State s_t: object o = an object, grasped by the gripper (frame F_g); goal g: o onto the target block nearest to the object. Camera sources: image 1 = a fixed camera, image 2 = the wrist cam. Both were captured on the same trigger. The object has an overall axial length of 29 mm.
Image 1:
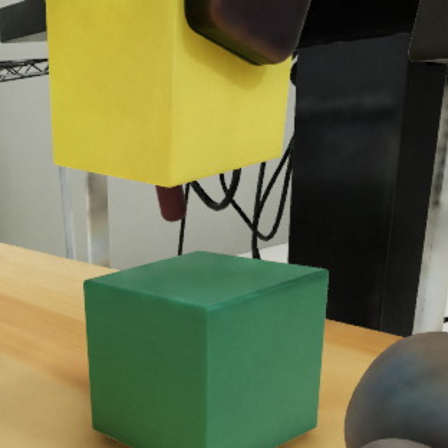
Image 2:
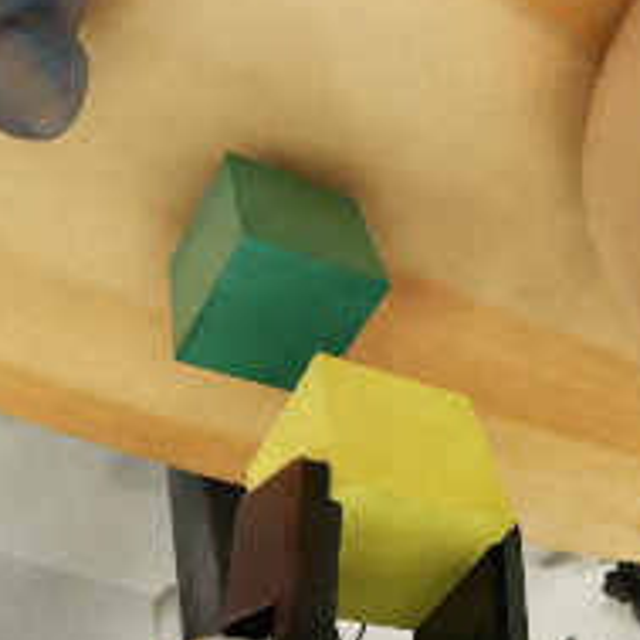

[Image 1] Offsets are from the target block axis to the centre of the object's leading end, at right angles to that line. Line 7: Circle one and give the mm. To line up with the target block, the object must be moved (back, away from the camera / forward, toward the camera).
Forward, toward the camera, 14.2 mm
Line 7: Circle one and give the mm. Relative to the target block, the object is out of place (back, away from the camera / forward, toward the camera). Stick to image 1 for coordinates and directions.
Back, away from the camera, 14.2 mm
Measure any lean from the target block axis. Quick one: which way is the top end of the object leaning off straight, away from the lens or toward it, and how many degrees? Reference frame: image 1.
Toward the lens, 6°
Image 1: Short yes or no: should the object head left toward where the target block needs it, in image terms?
No
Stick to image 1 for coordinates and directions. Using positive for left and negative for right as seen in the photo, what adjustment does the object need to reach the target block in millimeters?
-6.2 mm
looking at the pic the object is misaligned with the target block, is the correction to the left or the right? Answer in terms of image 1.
to the right
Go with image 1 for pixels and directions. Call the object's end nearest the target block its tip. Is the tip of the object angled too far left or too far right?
Too far left
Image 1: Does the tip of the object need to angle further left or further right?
Further right
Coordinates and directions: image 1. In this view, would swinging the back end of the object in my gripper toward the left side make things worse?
No
